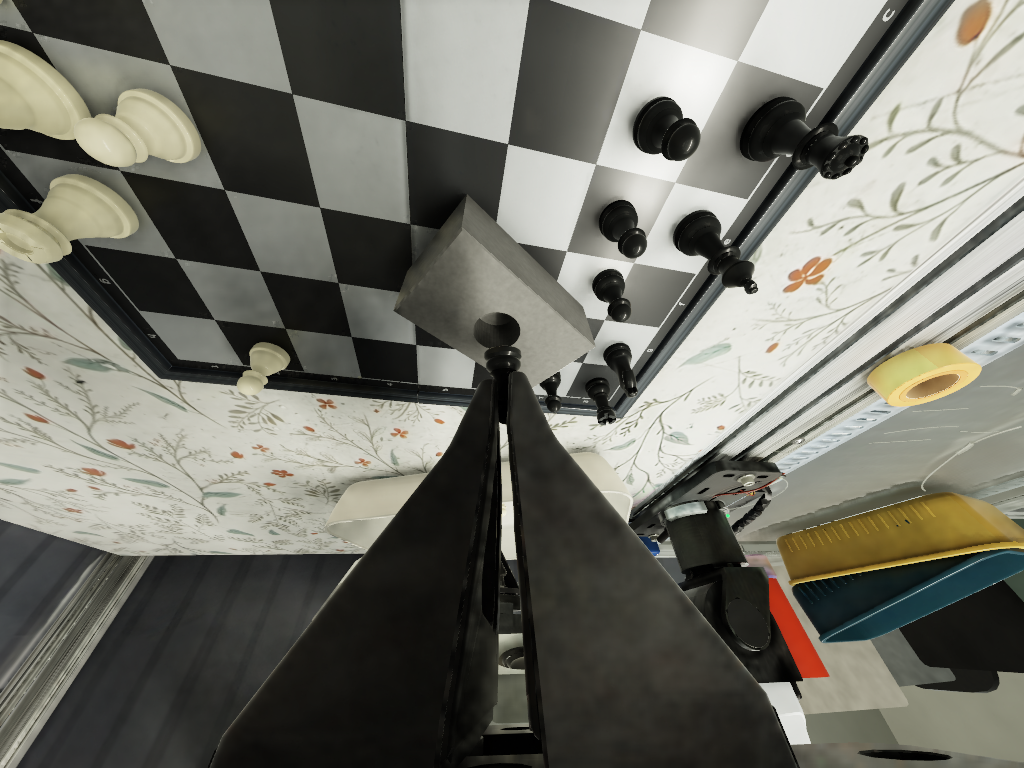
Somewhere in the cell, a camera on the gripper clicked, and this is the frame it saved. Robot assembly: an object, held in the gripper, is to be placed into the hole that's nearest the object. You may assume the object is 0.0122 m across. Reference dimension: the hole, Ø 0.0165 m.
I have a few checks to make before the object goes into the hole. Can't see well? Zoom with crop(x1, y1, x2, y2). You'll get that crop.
crop(380, 250, 540, 410)
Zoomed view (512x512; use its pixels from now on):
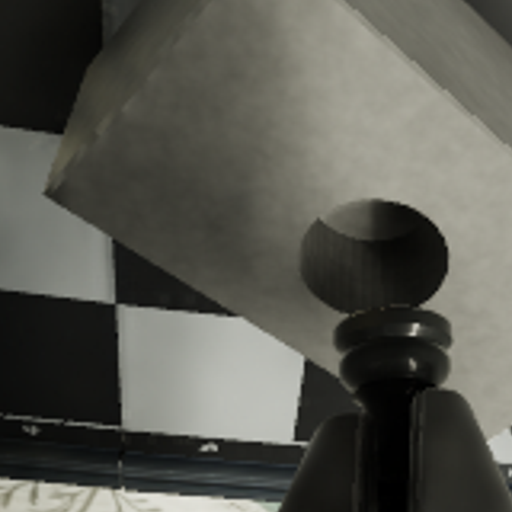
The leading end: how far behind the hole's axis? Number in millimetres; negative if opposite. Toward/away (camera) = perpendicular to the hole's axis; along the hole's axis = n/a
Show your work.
Leading end at (392, 327), hole at (374, 262)
Gap along the axis ≈ 9.9 mm
Pushed straight in, it lands at (391, 265)
Its miss has a component of 3.4 px away from the viewer
Scale that way ≈ 7.14 px/mm
Offset = 3.4 / 7.14 = 0.5 mm
Answer: +0.5
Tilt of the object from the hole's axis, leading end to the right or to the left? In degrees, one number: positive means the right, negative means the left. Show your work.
Leading end at (392, 327)
10 mm back along its center line: (397, 420)
If it were straight, that would be at (394, 397)
The difference has a component of 3.1 px to the right
At about 10.13 px/mm, that's 3.1 / 10.13 = 0.3 mm
Its rear end leans asin(0.3 / 10) = 2° that way, so its leading end points to the left
Answer: -2
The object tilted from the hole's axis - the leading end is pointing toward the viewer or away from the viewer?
toward
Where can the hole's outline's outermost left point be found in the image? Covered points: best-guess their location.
(298, 263)
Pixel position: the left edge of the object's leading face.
(333, 329)
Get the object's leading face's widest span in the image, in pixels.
118
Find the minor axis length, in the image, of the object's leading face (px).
42
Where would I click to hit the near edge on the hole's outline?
(372, 199)
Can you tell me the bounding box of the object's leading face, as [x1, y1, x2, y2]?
[333, 304, 451, 347]
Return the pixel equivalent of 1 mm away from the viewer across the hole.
7.2
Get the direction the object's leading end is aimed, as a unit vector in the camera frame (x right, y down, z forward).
[-0.06, -0.96, 0.26]
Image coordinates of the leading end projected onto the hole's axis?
(374, 323)
